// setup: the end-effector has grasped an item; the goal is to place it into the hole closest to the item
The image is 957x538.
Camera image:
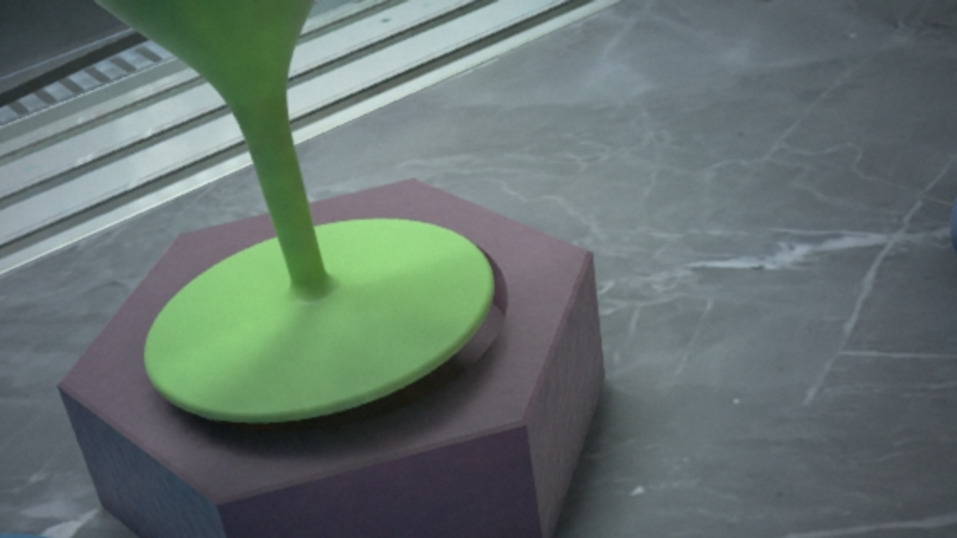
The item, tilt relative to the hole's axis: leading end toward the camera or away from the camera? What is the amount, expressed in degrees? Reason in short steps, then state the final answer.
Leading end at (319, 315)
50 mm back along its center line: (257, 99)
If it were straight, that would be at (269, 102)
The difference has a component of 6.8 px away from the camera
At about 2.2 px/mm, that's 6.8 / 2.2 = 3.1 mm
Its rear end leans asin(3.1 / 50) = 4° that way, so its leading end points toward the camera
Answer: 4° toward
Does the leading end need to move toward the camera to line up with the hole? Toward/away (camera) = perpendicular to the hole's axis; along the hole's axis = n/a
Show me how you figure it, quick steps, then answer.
Leading end at (319, 315), hole at (329, 315)
Gap along the axis ≈ 5.9 mm
Pushed straight in, it lands at (324, 338)
Its miss has a component of 21.2 px toward the camera
Scale that way ≈ 2.59 px/mm
Offset = 21.2 / 2.59 = 8.2 mm
Answer: no
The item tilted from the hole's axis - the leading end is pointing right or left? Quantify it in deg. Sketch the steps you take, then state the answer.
Leading end at (319, 315)
50 mm back along its center line: (257, 99)
If it were straight, that would be at (269, 102)
The difference has a component of 11.5 px left
At about 5.22 px/mm, that's 11.5 / 5.22 = 2.2 mm
Its rear end leans asin(2.2 / 50) = 3° that way, so its leading end points right
Answer: 3° right
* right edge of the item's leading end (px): (490, 269)
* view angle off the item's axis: 60°
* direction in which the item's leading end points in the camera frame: [0.20, 0.84, 0.51]
